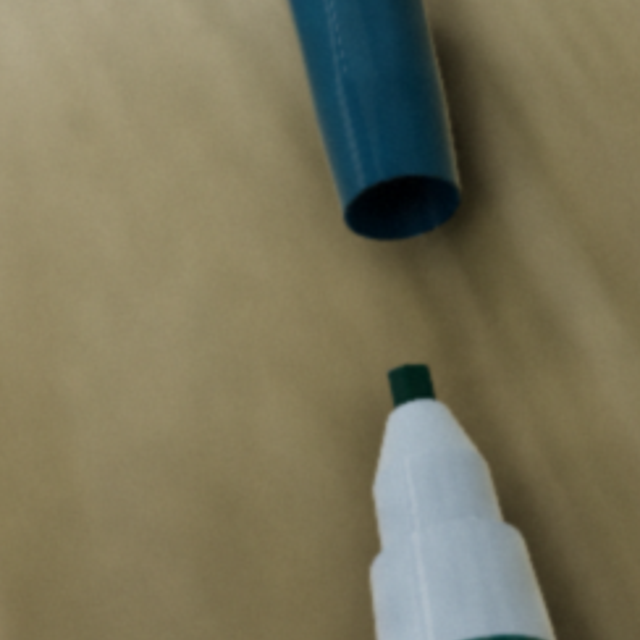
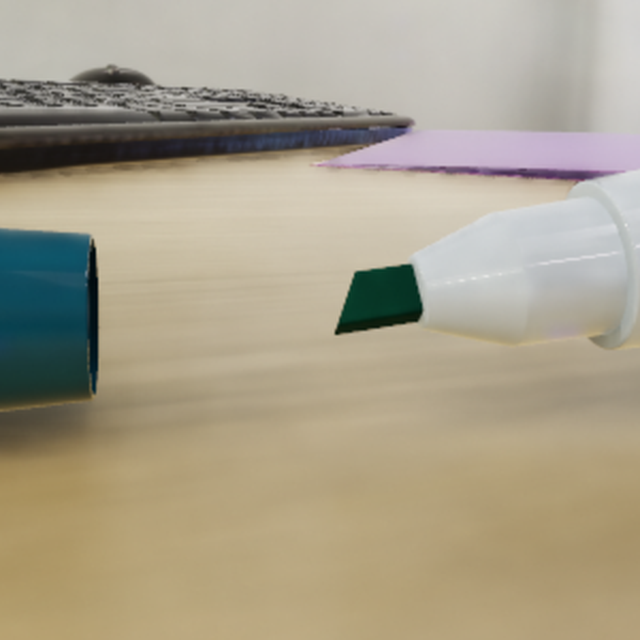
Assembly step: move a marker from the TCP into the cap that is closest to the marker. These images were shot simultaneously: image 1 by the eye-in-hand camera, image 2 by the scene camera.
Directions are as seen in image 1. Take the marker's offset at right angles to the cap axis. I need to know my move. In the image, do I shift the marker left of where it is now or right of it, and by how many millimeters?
Right of it, 3.7 mm

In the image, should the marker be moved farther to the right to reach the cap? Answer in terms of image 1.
Yes

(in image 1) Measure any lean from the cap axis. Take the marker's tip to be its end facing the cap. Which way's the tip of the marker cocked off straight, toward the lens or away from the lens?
Away

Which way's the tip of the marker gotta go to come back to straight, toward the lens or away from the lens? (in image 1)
Toward

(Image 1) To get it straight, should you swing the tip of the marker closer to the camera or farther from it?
closer
